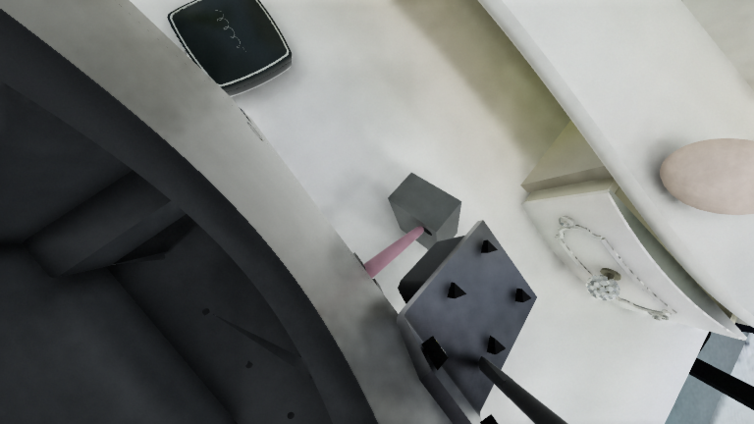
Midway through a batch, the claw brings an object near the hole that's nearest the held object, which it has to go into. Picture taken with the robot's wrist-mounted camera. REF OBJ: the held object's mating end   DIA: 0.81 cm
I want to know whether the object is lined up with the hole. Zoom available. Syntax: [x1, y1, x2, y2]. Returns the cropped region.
[370, 180, 470, 280]
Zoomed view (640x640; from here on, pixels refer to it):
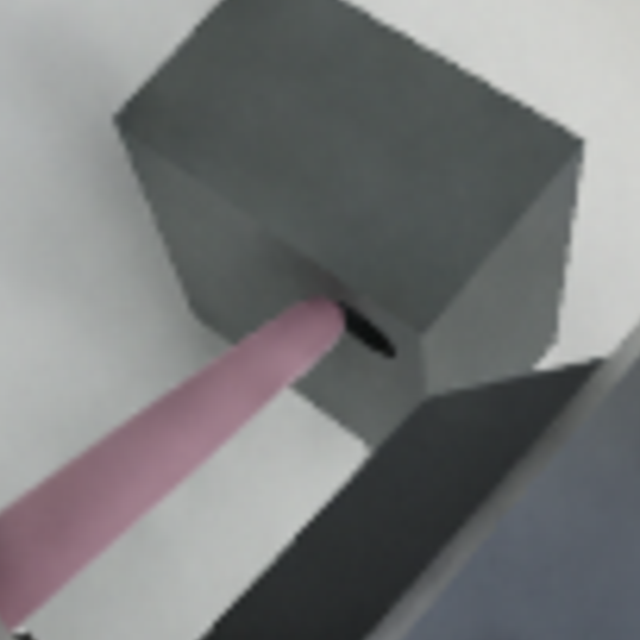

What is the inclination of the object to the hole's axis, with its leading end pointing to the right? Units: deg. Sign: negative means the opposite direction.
11

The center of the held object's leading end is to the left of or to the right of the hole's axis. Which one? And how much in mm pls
3.5 mm left
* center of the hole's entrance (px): (361, 329)
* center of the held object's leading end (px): (335, 307)
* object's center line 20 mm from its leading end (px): (185, 426)
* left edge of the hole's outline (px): (329, 302)
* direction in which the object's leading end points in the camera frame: [0.79, -0.59, 0.16]
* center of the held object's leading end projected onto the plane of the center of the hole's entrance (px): (342, 299)
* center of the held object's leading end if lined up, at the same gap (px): (355, 337)
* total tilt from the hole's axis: 11 degrees
